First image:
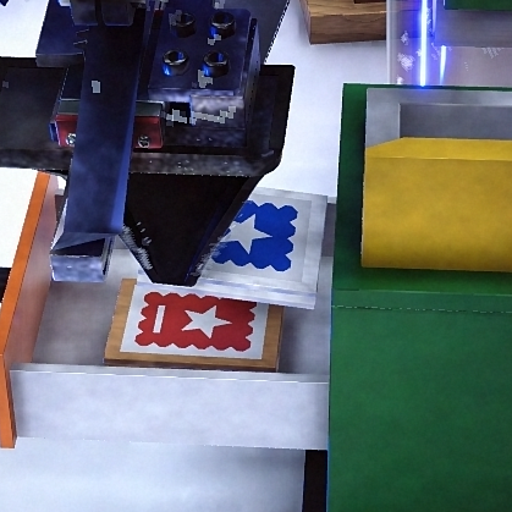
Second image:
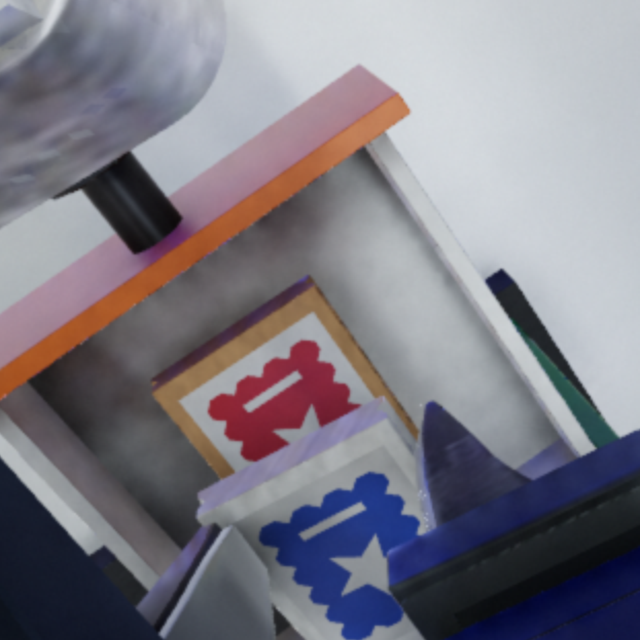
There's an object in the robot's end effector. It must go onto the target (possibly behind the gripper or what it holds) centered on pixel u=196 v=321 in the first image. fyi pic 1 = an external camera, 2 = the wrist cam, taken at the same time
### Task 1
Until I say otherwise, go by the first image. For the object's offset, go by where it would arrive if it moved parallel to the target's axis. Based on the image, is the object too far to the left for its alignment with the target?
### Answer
No
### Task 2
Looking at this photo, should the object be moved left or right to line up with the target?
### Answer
It should be moved left.
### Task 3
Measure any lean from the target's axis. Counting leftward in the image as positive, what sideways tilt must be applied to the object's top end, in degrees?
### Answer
4°
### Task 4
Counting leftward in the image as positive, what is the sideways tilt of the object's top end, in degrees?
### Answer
-4°
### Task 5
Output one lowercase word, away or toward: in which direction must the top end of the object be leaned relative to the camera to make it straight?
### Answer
away
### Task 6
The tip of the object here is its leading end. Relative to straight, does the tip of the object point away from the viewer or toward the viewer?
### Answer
away
